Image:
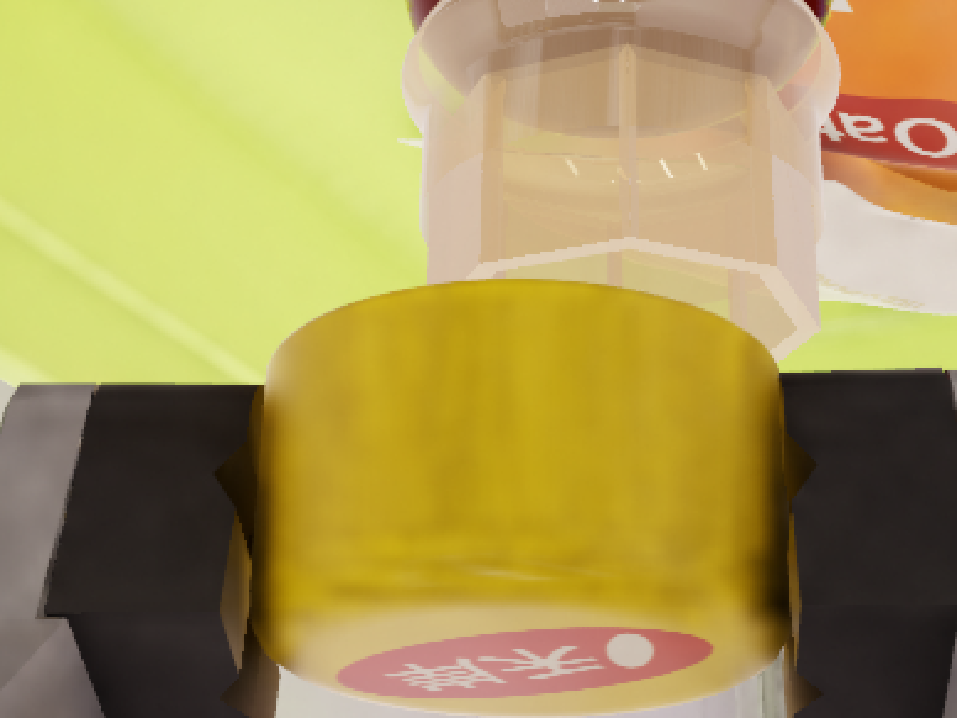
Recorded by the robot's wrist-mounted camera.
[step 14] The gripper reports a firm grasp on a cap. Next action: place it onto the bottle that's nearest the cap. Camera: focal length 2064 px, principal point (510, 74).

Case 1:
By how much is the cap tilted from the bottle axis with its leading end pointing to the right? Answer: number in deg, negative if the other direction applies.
0

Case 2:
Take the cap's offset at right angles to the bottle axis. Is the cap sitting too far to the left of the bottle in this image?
Yes

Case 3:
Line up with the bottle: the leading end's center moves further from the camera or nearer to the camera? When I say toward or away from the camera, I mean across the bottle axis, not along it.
further

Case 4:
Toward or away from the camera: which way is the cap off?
Toward the camera

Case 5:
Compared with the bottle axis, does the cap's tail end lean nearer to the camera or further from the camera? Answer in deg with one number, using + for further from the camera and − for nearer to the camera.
1

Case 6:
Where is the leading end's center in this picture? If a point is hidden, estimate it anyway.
(523, 382)

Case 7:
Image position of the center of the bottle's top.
(624, 327)

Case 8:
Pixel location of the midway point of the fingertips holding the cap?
(526, 419)

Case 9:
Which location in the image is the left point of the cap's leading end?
(268, 382)

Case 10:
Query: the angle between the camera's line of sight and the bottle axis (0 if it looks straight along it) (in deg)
65

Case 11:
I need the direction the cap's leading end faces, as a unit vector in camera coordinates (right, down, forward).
[0.01, -0.86, 0.50]

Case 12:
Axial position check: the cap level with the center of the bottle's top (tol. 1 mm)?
no

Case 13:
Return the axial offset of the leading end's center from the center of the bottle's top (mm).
6.9

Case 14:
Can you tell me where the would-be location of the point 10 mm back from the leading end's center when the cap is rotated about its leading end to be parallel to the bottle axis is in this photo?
(521, 542)
